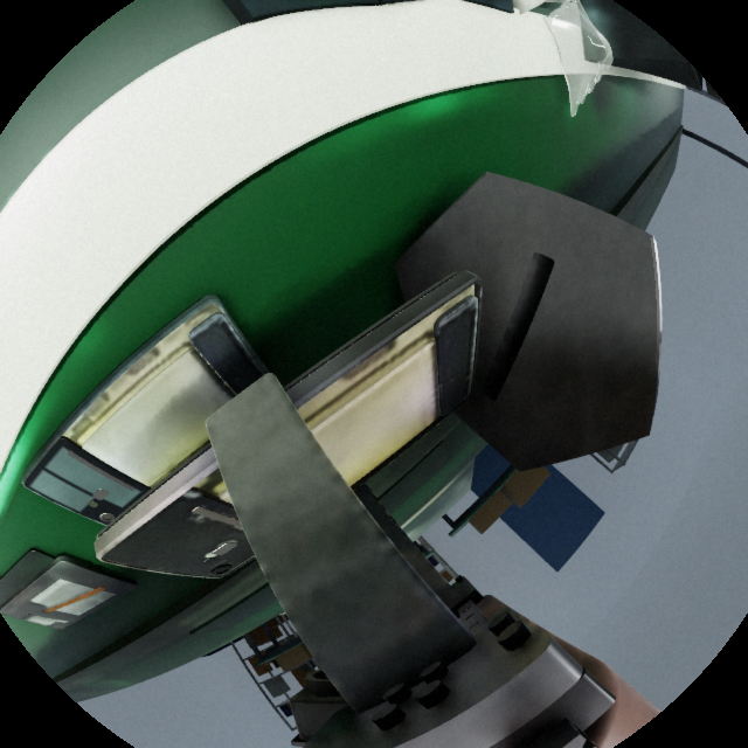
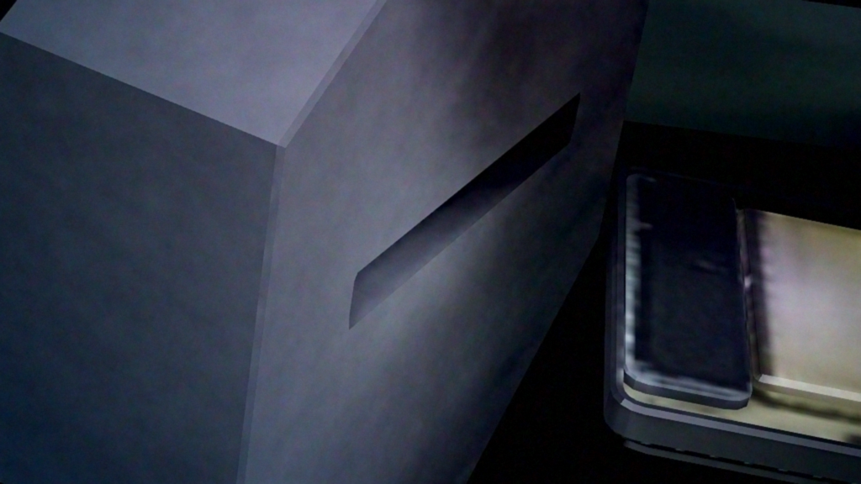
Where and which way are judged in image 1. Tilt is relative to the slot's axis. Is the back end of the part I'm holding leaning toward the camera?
No.
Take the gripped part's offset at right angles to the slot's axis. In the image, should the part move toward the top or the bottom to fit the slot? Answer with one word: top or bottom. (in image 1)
bottom
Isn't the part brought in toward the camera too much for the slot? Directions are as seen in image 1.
No
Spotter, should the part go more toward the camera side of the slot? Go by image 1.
Yes
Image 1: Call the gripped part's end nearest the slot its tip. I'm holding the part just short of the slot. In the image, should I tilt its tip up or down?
Down
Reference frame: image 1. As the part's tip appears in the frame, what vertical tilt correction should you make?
Tip tilted down
